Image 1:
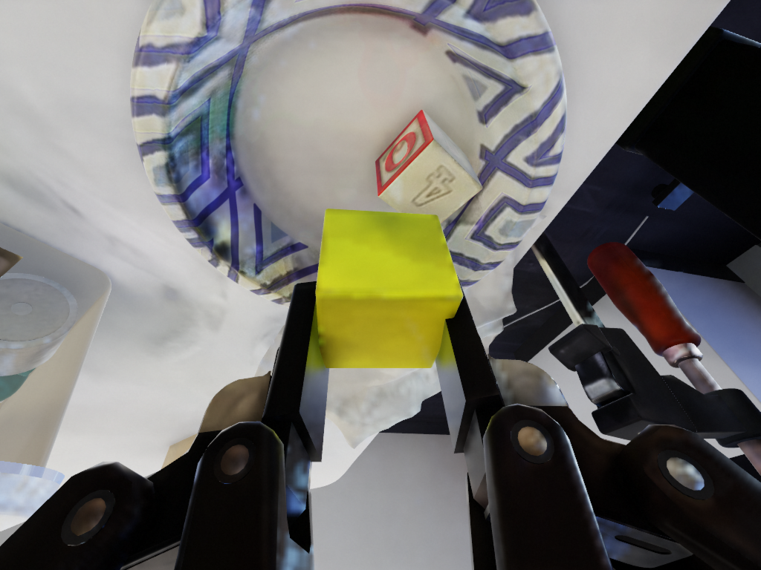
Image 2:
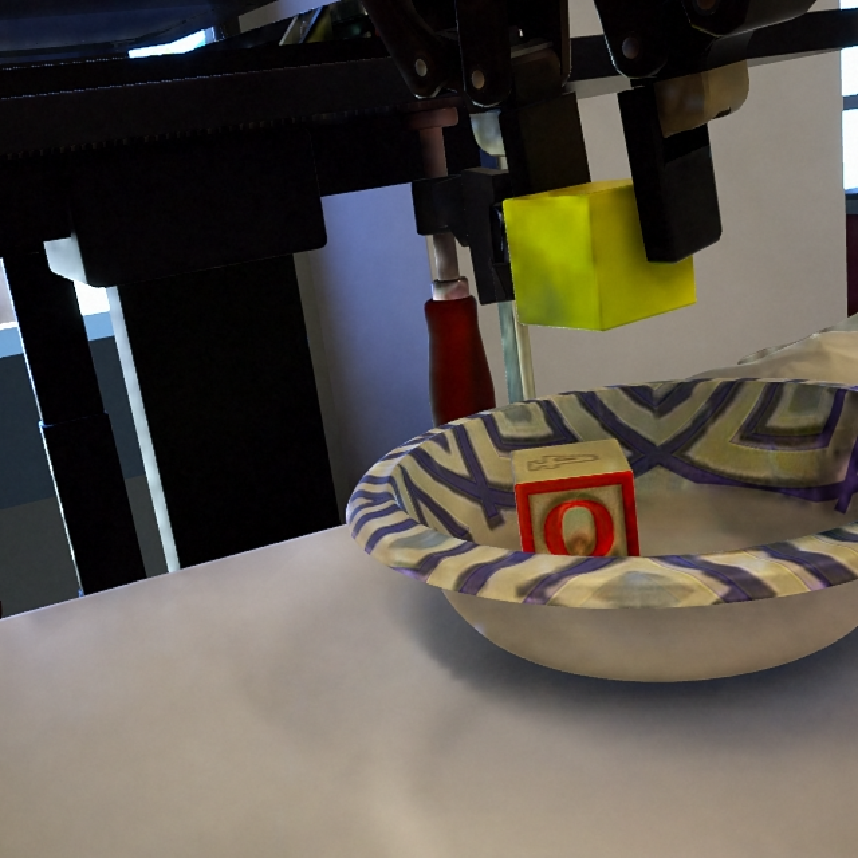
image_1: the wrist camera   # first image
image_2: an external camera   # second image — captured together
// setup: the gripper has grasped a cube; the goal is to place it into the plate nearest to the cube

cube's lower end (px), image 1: (377, 253)
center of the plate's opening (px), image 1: (359, 204)
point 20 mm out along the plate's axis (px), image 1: (360, 237)
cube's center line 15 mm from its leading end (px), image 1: (380, 291)
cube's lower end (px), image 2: (606, 314)
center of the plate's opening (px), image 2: (653, 456)
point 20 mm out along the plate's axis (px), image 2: (647, 376)
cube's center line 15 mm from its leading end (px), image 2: (599, 250)
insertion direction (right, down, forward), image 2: [0.13, 0.96, 0.26]
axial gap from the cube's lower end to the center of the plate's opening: 36.0 mm
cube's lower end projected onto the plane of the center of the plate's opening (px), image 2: (618, 460)
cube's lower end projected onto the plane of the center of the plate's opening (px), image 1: (373, 188)

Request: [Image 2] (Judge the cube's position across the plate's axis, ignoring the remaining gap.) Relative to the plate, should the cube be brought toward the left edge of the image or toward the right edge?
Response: It should be brought toward the right edge.

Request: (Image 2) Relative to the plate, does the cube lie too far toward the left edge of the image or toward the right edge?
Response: It lies too far toward the left edge.

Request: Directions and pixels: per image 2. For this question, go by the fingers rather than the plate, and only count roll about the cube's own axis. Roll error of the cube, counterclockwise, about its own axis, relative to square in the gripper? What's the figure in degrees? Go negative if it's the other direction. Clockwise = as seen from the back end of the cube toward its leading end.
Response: -8.4

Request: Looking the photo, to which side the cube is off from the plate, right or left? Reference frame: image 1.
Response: Right

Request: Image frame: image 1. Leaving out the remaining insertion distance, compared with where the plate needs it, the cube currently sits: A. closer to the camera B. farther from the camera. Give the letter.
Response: A
